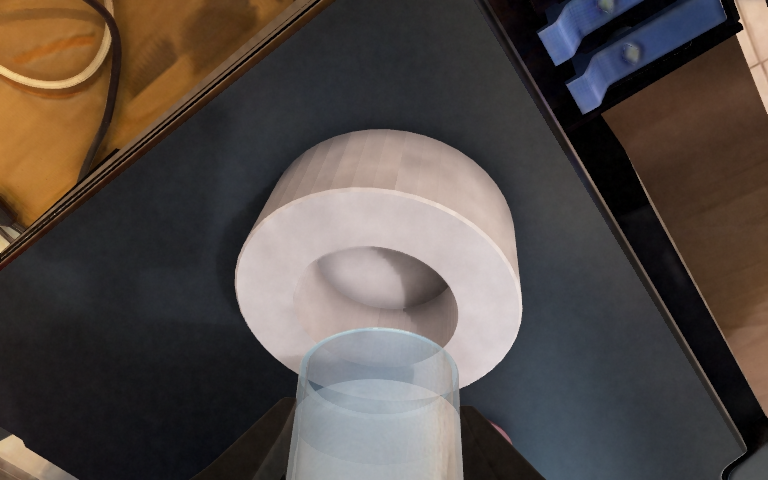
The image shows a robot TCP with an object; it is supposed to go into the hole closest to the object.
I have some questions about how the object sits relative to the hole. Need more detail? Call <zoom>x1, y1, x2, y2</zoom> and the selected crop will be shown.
<zoom>260, 140, 600, 480</zoom>
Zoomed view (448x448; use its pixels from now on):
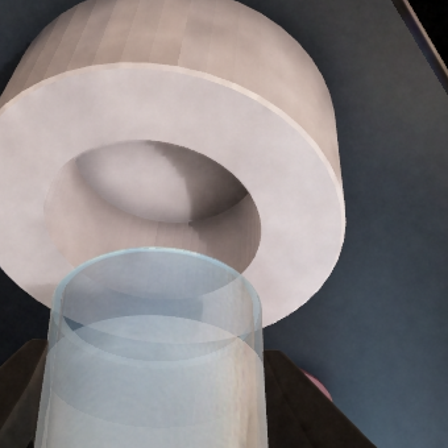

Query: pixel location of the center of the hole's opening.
(150, 226)

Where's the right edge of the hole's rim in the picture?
(259, 246)

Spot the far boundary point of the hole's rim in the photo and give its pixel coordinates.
(138, 297)

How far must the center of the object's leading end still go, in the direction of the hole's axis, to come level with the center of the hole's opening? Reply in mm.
12.2 mm

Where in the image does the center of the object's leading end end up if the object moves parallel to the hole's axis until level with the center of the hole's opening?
(165, 258)

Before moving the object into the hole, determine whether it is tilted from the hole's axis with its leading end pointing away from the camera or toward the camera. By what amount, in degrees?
toward, 4.6 deg

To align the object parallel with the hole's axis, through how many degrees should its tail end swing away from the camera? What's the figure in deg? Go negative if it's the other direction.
-4.6

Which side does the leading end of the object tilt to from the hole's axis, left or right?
left

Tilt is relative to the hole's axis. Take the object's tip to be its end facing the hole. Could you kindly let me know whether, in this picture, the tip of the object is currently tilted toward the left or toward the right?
The tip is tilted toward the left.

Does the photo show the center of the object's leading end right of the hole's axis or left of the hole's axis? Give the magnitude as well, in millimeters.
right, 3.6 mm

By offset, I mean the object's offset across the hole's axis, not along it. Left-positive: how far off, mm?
-3.6 mm

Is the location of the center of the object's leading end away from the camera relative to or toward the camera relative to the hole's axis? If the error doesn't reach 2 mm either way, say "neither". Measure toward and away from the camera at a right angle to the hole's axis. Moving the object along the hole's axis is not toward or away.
away

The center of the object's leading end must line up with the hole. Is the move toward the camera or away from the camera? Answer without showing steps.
toward

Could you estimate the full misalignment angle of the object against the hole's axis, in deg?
7.9 deg
